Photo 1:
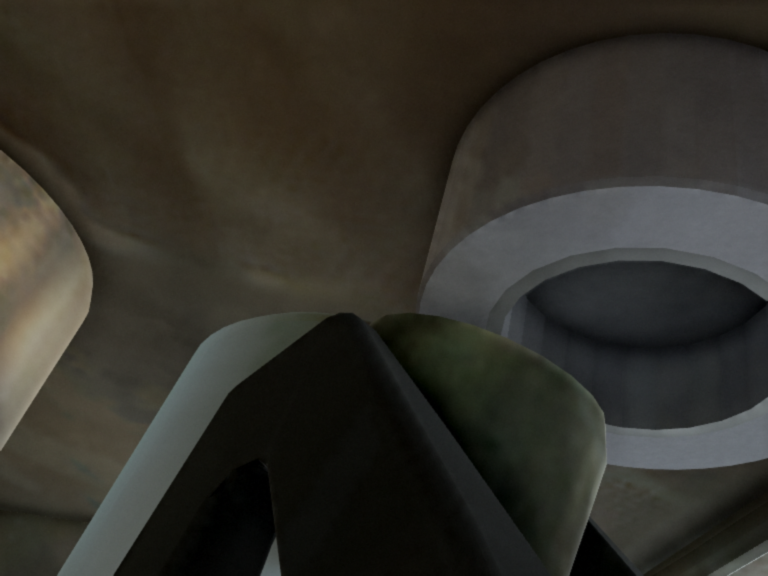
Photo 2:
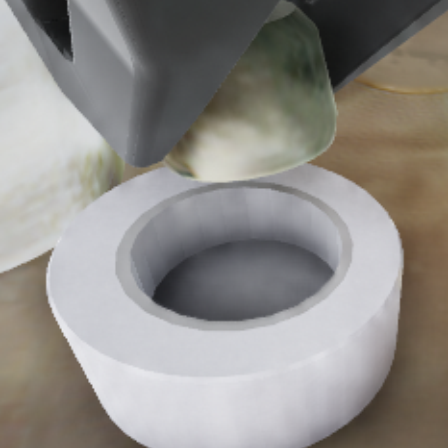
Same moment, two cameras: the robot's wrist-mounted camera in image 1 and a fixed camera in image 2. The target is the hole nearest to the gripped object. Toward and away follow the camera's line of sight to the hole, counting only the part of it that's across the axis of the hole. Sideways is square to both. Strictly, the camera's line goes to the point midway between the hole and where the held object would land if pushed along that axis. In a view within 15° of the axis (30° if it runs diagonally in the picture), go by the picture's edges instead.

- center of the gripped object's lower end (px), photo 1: (480,383)
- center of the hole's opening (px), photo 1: (639,354)
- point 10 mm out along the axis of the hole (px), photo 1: (635,451)
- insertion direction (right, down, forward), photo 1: [0.22, -0.75, 0.62]
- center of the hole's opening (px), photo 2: (242,247)
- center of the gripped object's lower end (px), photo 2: (253,145)
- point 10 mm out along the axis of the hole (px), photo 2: (231,187)
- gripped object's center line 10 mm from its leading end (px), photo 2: (230,73)
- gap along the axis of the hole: 6.7 mm
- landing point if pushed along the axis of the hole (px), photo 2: (259,183)
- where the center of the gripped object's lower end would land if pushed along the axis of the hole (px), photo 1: (491,324)
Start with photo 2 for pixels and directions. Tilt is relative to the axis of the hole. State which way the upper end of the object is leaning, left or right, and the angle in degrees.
Left, 9 degrees
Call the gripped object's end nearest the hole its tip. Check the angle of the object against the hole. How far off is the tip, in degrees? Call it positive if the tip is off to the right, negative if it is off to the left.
+9°
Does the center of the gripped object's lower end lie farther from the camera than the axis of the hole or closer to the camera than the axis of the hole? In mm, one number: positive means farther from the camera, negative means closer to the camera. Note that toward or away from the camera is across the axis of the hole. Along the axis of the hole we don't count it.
13.1
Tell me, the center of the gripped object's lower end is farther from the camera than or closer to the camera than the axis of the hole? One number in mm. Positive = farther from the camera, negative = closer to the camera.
13.1
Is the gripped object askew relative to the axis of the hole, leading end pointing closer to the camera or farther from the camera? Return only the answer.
closer
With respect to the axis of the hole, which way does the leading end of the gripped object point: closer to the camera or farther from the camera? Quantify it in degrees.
14° closer
